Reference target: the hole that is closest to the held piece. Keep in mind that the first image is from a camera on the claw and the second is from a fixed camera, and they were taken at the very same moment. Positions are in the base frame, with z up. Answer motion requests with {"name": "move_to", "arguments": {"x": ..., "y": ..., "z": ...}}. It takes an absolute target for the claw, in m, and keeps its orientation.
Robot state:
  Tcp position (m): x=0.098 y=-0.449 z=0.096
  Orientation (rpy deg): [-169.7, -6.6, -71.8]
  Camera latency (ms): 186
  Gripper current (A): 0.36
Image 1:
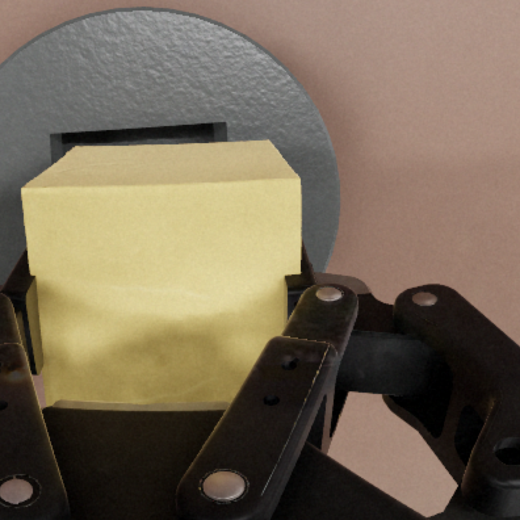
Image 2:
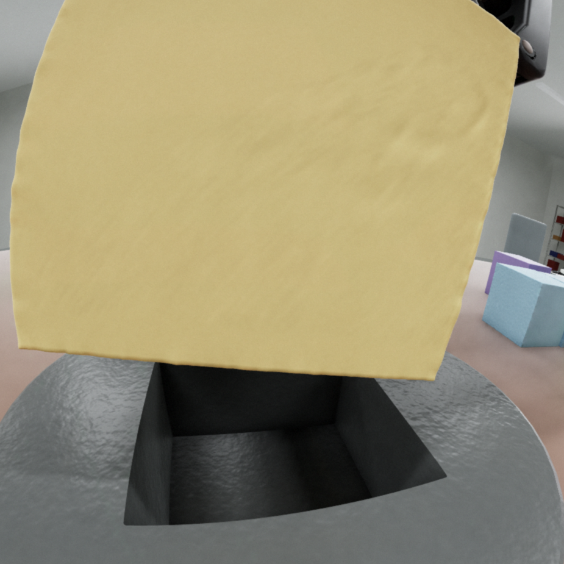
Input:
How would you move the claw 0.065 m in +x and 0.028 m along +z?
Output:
{"name": "move_to", "arguments": {"x": 0.163, "y": -0.449, "z": 0.124}}

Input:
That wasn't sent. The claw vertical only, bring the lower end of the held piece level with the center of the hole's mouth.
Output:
{"name": "move_to", "arguments": {"x": 0.098, "y": -0.449, "z": 0.069}}
